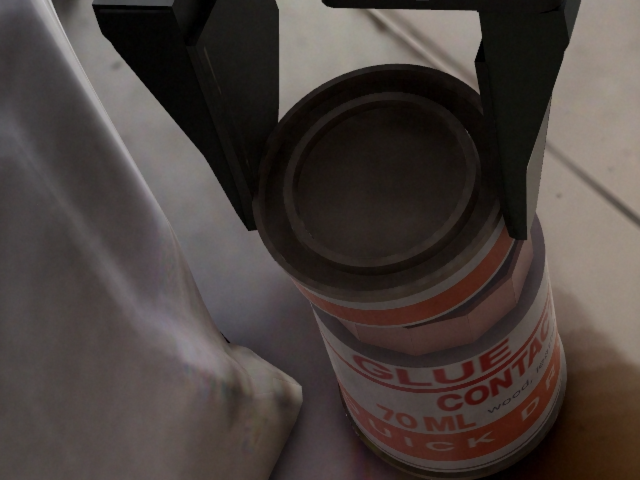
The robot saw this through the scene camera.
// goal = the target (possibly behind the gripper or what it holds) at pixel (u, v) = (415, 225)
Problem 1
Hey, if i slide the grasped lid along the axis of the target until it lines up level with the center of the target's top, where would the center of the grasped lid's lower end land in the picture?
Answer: (400, 223)
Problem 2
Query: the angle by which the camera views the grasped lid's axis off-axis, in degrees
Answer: 33°
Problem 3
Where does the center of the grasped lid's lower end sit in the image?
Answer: (398, 214)
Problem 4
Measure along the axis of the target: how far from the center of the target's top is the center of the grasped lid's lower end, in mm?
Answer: 6 mm
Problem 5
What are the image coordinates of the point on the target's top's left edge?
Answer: (305, 253)
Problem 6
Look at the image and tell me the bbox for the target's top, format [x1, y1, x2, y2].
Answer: [304, 127, 527, 327]
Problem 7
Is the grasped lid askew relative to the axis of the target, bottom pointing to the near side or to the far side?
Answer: near side
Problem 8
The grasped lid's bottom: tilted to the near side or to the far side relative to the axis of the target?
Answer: near side
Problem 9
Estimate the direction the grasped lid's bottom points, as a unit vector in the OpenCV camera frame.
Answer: [0.28, 0.47, 0.84]
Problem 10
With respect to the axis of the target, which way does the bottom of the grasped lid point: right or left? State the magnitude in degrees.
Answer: right, 8°
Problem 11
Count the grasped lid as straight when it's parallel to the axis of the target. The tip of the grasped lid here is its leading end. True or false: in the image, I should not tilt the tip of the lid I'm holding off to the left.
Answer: False
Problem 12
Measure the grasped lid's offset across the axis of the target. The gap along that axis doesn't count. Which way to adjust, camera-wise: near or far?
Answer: Near.
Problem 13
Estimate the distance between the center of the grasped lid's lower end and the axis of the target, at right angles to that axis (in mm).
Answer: 4 mm
